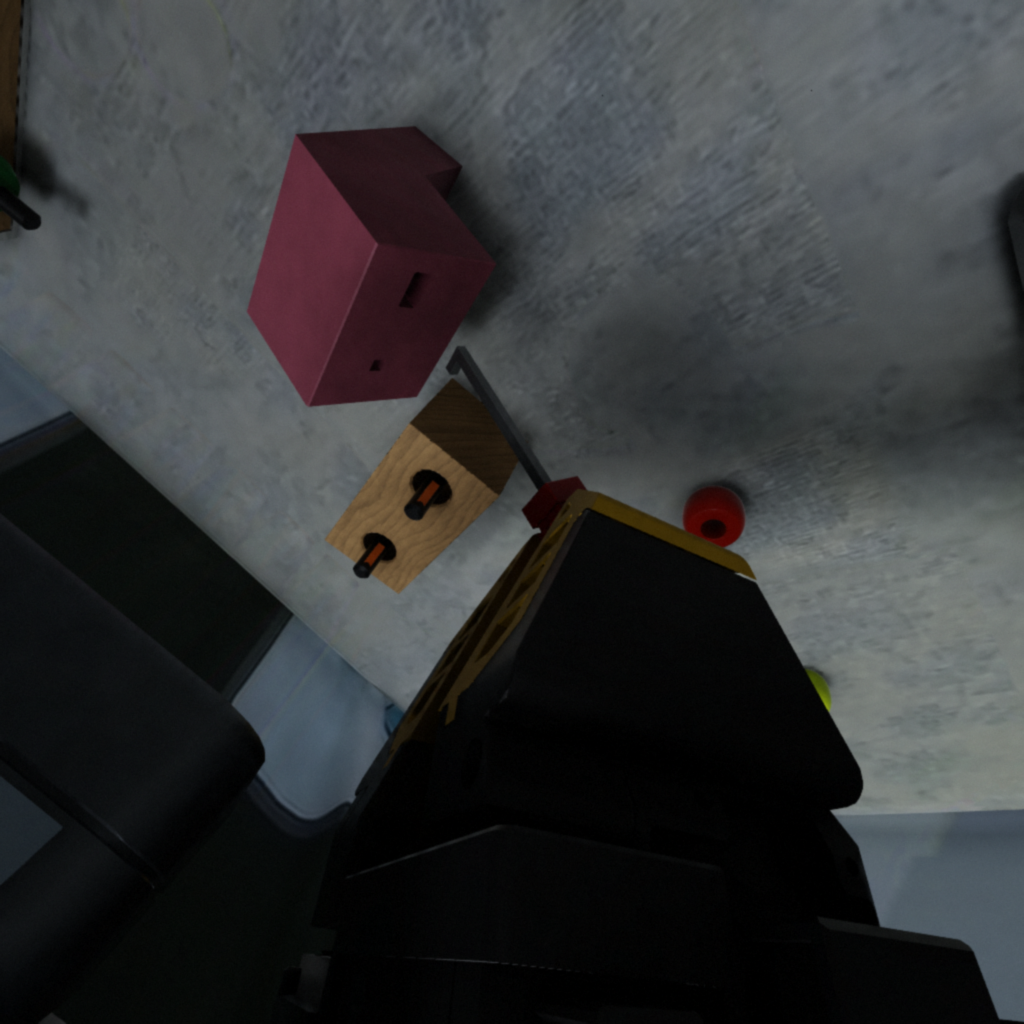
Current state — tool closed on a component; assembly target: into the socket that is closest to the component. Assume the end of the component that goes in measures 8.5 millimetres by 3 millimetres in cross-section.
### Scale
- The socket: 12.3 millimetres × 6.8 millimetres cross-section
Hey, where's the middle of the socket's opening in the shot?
(415, 290)

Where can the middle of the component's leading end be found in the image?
(454, 356)

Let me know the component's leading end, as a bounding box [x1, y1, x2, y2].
[444, 345, 465, 367]

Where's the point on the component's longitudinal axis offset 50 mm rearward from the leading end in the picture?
(544, 498)

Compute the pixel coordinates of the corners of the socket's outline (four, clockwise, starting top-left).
(415, 271), (433, 274), (415, 308), (398, 306)

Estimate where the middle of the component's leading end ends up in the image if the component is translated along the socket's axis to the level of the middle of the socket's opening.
(408, 294)

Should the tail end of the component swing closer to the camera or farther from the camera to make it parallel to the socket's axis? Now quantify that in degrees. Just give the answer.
farther, 5 deg

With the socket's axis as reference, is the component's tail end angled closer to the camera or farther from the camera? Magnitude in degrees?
closer, 5 deg

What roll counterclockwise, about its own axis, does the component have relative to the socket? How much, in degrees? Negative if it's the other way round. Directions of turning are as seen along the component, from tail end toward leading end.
+5

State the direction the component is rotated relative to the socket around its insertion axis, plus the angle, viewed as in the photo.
counterclockwise, 5°

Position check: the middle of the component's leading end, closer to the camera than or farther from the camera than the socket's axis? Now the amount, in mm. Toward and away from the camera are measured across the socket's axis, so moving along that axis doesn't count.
closer, 0.6 mm

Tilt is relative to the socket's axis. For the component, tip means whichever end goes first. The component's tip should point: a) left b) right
a
